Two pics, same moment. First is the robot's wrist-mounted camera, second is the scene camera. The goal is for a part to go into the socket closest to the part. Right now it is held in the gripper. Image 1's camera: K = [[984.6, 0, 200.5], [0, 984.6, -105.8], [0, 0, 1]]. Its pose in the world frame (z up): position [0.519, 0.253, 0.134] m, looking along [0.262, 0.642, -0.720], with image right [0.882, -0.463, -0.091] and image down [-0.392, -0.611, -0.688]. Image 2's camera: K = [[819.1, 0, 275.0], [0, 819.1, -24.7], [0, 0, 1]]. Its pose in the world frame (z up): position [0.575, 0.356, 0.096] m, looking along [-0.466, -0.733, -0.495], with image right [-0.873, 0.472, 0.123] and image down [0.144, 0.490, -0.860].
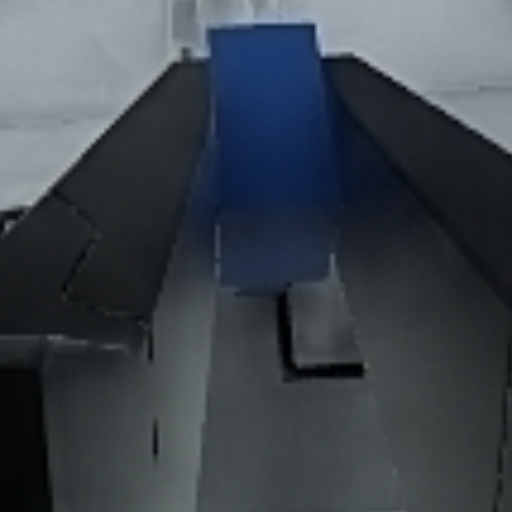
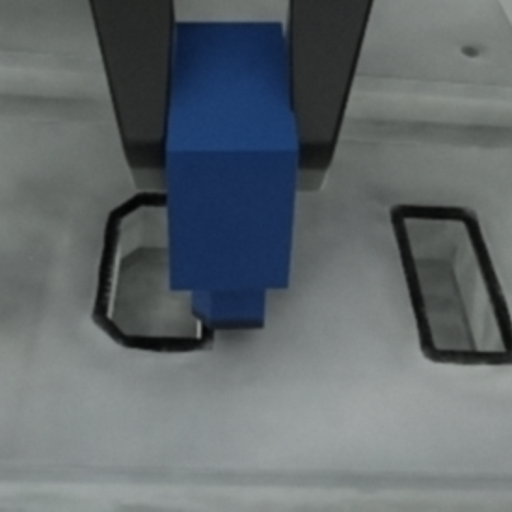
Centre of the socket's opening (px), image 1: x=330, y=276
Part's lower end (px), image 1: x=261, y=225
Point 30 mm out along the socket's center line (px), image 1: x=332, y=152
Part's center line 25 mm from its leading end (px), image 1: x=269, y=118
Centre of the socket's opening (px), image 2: x=159, y=263
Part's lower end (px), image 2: x=226, y=267
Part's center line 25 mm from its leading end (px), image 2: x=230, y=92
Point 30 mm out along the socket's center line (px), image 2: x=174, y=65
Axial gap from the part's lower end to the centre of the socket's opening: 5.4 mm
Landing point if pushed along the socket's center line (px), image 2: x=222, y=298
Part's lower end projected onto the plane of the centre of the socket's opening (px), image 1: x=263, y=244
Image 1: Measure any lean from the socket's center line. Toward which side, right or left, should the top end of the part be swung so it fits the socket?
left
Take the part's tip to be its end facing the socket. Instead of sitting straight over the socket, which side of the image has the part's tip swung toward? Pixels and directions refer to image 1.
Left
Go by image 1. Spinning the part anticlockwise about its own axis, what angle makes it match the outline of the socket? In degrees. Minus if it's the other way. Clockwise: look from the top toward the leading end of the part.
-1
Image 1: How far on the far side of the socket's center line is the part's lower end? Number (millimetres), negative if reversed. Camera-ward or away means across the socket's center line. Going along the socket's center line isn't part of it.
4.2
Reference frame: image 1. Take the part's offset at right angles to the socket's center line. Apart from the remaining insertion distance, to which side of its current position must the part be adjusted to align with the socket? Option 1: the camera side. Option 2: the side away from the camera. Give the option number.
1
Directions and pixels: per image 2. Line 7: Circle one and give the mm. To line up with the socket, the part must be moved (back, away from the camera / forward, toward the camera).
Back, away from the camera, 4.2 mm
